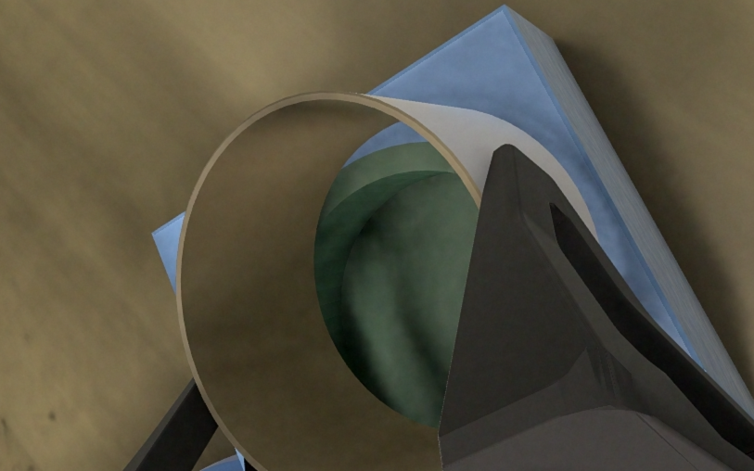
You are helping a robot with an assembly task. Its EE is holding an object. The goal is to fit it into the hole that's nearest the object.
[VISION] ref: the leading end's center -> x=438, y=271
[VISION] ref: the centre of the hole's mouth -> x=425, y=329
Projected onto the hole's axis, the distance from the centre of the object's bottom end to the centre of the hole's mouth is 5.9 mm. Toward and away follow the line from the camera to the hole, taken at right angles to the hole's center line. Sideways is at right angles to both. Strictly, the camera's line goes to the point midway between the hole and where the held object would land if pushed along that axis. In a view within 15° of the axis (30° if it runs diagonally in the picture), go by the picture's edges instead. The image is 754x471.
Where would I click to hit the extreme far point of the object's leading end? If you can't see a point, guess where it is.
x=318, y=317

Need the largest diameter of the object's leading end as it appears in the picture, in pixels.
334

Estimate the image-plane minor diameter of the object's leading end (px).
289

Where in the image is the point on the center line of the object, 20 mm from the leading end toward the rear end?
x=395, y=281

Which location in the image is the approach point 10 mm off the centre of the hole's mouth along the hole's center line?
x=409, y=336

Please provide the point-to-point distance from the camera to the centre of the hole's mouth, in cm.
19.9 cm

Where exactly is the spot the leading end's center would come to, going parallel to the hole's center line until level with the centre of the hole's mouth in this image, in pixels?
x=447, y=269

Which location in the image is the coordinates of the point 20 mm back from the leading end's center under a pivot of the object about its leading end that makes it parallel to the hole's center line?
x=405, y=280

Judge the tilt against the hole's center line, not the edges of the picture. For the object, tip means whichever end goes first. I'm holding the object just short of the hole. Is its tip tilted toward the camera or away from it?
Toward the camera.

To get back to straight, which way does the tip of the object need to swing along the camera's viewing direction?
Away from the camera

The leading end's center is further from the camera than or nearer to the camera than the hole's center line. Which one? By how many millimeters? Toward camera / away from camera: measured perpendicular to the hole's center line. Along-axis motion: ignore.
11.2 mm nearer

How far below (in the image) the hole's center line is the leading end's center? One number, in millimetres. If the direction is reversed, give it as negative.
-12.4

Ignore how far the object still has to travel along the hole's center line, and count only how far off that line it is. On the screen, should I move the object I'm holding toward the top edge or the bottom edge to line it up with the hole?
bottom

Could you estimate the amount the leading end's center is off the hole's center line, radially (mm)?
16.7
